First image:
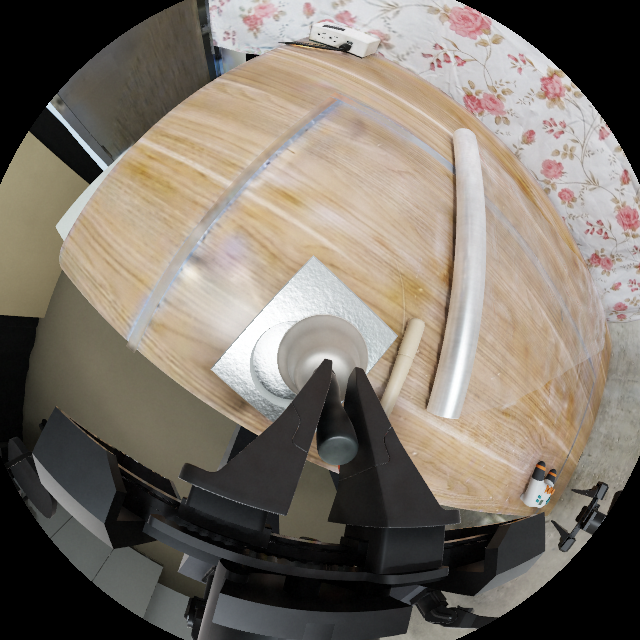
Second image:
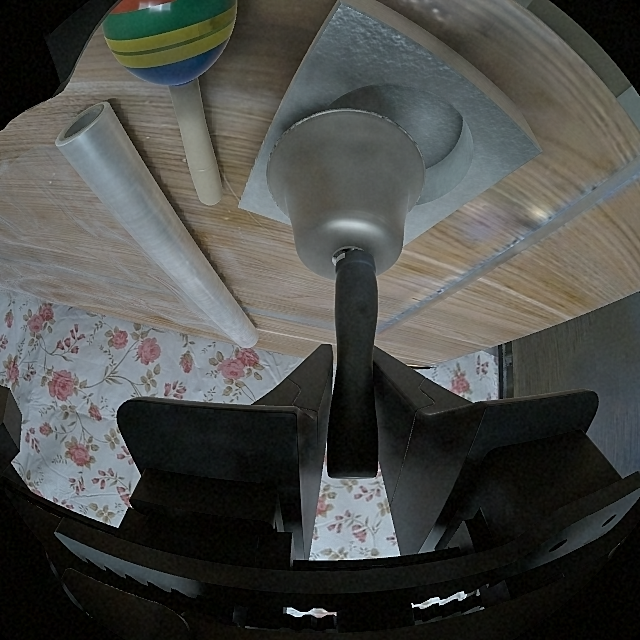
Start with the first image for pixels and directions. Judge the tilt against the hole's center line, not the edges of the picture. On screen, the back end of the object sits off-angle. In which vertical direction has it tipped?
Down

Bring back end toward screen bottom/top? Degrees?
Toward screen top, 7°

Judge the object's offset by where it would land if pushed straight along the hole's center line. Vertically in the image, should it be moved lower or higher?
Lower

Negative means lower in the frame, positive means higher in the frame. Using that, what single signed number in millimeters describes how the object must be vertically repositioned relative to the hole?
-6.2 mm

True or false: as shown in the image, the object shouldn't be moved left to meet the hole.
False

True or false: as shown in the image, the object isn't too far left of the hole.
True

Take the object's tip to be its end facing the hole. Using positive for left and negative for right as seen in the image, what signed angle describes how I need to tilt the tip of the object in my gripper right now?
7°
